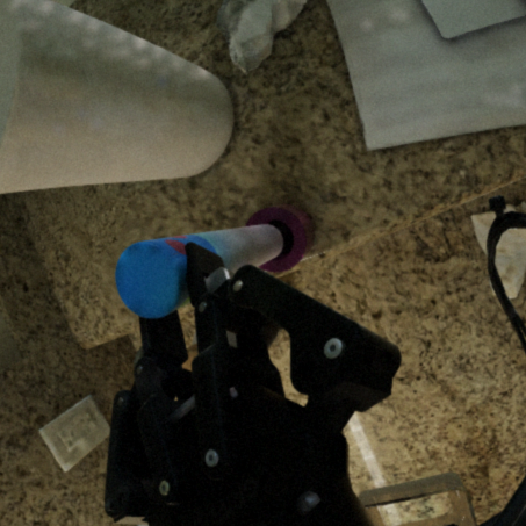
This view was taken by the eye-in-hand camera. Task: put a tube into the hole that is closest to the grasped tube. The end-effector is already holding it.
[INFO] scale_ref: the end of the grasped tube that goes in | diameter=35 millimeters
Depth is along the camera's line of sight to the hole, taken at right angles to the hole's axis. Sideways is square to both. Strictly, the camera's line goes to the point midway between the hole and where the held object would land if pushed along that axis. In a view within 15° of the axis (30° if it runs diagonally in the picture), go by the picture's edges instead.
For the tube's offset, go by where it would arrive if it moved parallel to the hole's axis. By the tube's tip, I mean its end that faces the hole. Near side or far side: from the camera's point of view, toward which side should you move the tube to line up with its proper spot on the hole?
Near side
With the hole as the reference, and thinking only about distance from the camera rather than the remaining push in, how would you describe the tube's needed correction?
Closer to the camera
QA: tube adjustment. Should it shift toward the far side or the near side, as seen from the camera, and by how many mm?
Near side, 5.8 mm
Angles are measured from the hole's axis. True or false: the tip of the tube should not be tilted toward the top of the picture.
False
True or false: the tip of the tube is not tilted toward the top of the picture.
True
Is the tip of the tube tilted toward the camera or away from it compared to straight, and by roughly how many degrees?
Away from the camera, 5°
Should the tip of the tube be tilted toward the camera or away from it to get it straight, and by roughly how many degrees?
Toward the camera, 5°
